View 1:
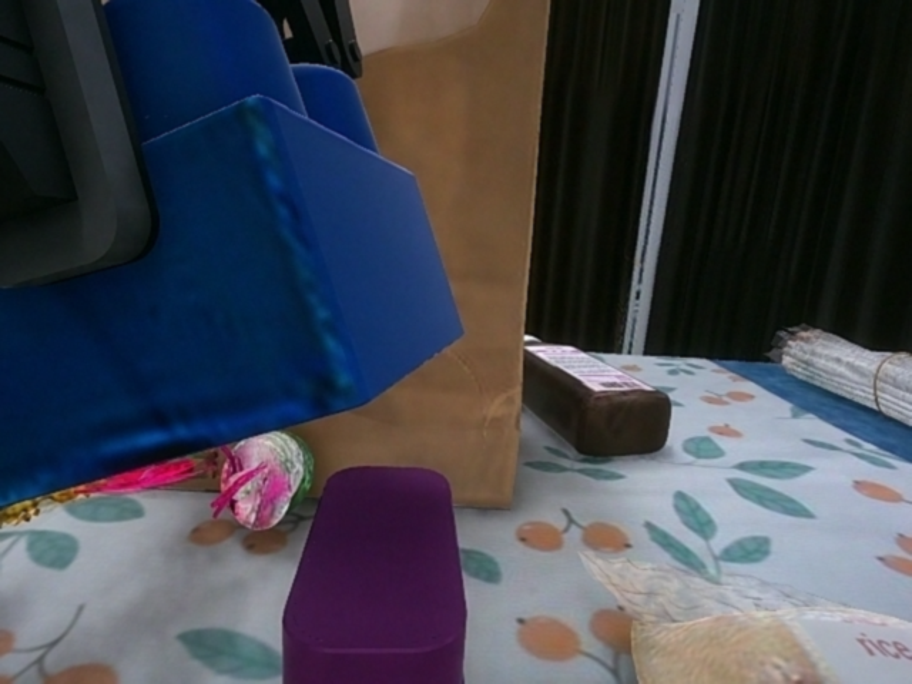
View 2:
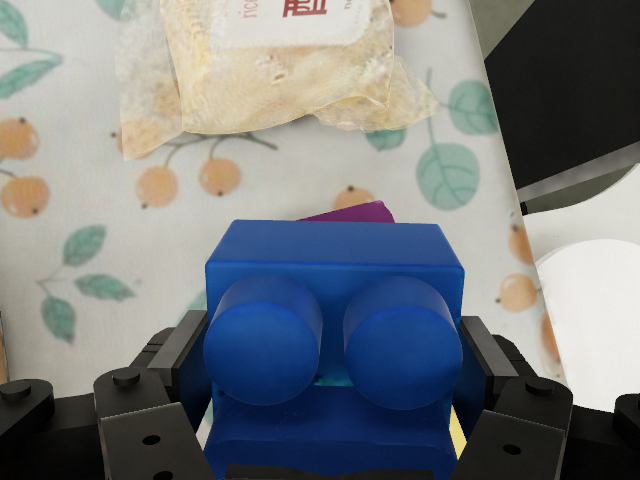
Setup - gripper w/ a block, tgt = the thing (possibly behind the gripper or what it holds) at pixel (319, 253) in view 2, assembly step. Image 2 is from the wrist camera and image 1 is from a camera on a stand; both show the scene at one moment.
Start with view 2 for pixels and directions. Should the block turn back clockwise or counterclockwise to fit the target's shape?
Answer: counterclockwise

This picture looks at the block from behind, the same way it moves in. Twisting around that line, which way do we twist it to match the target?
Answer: Counterclockwise.

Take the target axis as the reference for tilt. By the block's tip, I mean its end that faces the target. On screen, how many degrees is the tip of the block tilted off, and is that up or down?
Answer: 22°, up

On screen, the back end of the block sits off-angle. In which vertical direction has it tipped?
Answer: Down

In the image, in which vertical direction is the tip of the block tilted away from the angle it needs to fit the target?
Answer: Up

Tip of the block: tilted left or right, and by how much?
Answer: Right by 4°

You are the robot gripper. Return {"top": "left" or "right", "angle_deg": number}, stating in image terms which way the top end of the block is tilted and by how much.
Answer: {"top": "left", "angle_deg": 4}

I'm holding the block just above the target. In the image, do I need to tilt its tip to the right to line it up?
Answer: No

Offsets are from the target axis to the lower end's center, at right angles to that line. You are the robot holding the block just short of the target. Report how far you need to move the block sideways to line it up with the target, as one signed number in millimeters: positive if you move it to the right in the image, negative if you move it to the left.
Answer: -3.7 mm

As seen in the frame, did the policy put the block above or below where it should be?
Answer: Below

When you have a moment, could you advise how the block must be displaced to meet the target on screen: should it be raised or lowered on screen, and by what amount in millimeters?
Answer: Raised, 20.7 mm
